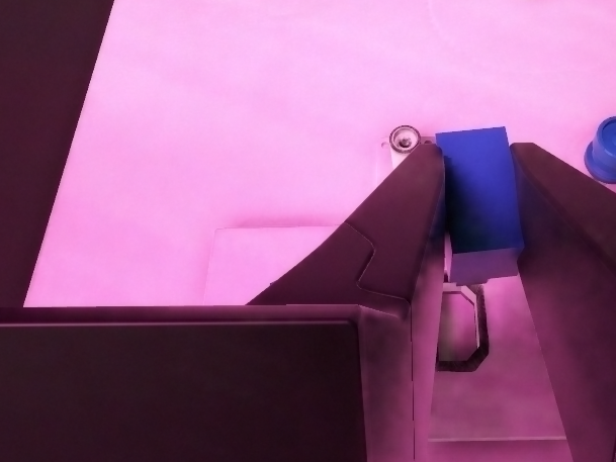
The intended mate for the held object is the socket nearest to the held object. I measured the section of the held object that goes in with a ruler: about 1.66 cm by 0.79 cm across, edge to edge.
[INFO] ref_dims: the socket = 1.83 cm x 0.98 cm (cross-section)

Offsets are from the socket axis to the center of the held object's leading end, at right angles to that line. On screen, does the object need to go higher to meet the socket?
No
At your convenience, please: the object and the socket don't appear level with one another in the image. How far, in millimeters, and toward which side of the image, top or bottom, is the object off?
Toward the top, 7.4 mm
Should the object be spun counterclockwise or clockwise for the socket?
Clockwise
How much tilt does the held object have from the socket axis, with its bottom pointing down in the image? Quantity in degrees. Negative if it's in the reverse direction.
0
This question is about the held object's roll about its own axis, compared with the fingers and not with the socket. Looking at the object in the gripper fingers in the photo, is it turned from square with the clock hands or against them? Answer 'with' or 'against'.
against
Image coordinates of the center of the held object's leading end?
(470, 242)
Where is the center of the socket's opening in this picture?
(457, 319)
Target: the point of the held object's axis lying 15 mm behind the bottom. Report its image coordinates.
(475, 213)
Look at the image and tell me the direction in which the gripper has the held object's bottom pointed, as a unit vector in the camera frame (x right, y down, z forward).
[0.03, 0.52, 0.85]
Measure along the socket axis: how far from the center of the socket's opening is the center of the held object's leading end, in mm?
Unclear when looking along the axis: roughly 23 to 39 mm. A side view would help.
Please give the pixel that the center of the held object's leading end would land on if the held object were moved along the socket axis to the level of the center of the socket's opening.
(463, 288)
